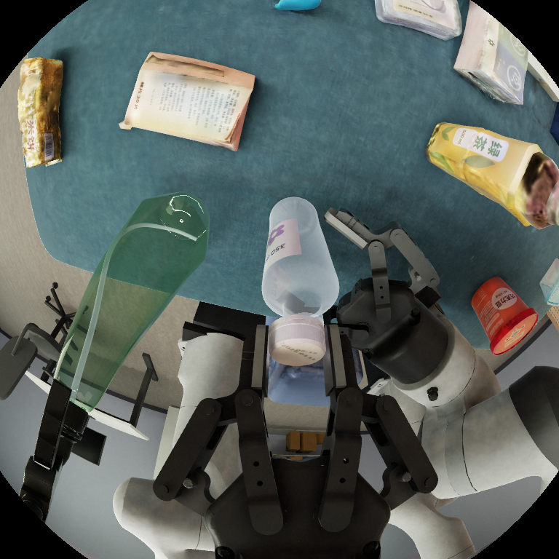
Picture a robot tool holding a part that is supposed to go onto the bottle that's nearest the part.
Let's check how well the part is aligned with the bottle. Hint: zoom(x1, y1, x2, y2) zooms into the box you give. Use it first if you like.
zoom(250, 260, 360, 370)
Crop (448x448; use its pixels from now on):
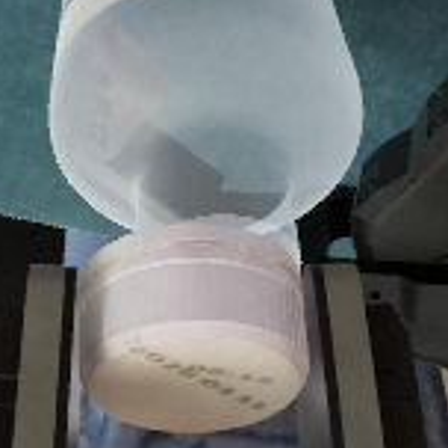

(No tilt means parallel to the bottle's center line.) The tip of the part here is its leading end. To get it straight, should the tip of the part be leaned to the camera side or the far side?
Lean it 5° to the far side.

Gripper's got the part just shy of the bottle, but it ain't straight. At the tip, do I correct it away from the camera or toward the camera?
Away
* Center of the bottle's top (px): (218, 270)
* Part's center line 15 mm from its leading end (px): (192, 377)
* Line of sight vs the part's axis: 57°
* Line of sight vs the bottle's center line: 52°
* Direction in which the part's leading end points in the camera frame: [0.02, -0.71, 0.71]
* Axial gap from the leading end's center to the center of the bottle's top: 3.3 mm
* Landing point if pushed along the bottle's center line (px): (189, 270)
